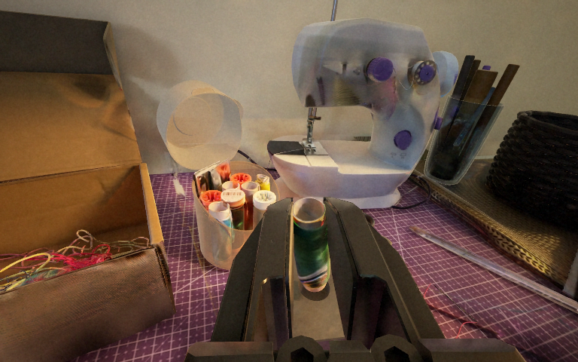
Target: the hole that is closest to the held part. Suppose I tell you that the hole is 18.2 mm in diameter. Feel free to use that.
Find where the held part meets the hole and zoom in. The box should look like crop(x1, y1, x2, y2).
crop(240, 160, 420, 340)
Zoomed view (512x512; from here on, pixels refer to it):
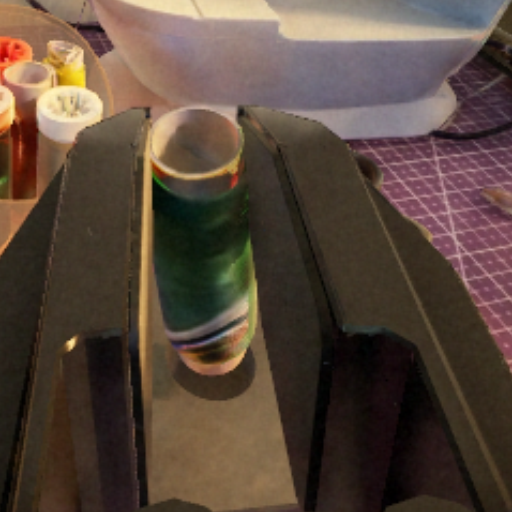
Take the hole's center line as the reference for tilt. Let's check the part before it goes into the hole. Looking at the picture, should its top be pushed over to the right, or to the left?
Right
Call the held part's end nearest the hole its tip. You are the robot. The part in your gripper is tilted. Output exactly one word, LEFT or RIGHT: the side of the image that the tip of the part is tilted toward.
RIGHT
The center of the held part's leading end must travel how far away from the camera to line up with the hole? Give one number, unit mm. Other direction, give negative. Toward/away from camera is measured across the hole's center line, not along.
4
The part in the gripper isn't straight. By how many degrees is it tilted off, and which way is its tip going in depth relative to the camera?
13.6°, tip away from the camera
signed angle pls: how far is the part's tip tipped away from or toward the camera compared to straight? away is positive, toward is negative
+13.6°
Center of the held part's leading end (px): (211, 340)
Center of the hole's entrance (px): (210, 359)
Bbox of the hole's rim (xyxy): [166, 321, 256, 401]
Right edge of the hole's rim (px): (255, 372)
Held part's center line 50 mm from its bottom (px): (197, 168)
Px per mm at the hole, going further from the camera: 4.2
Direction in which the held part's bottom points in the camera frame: [0.11, 0.75, 0.65]
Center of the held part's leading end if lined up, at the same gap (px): (218, 324)
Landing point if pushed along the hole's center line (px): (203, 376)
